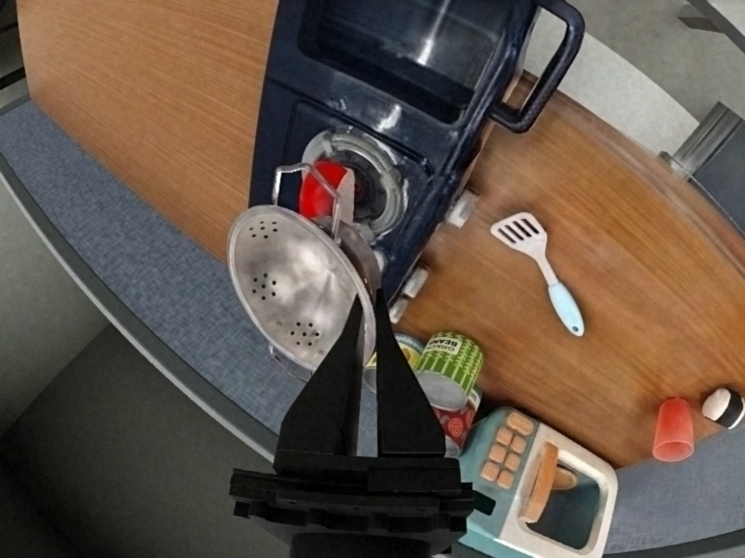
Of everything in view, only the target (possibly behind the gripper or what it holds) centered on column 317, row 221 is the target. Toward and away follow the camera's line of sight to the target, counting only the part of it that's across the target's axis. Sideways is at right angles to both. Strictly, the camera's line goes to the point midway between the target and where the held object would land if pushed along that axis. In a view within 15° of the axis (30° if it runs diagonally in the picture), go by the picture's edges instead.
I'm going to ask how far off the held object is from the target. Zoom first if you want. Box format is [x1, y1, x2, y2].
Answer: [260, 180, 440, 360]
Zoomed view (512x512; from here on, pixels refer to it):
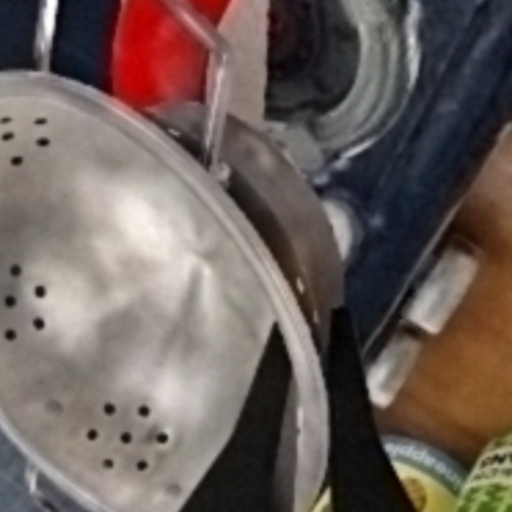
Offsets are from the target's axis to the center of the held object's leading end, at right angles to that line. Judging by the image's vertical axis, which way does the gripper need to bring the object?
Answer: Up
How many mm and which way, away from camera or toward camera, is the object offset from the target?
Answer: 12.7 mm toward the camera.
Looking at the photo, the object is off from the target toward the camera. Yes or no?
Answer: Yes
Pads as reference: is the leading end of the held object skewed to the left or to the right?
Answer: Right
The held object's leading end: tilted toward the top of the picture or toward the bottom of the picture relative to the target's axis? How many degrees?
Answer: Down, 8°
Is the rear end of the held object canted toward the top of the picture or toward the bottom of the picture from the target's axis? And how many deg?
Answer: Up, 8°
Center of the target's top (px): [161, 116]
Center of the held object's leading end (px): [216, 243]
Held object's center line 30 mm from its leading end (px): [118, 317]
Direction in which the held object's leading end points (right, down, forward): [0.53, -0.47, 0.71]
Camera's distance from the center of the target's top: 23.7 cm
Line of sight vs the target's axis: 50°
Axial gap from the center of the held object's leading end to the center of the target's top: 23.6 mm
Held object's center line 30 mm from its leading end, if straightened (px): [128, 338]
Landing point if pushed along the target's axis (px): [275, 179]
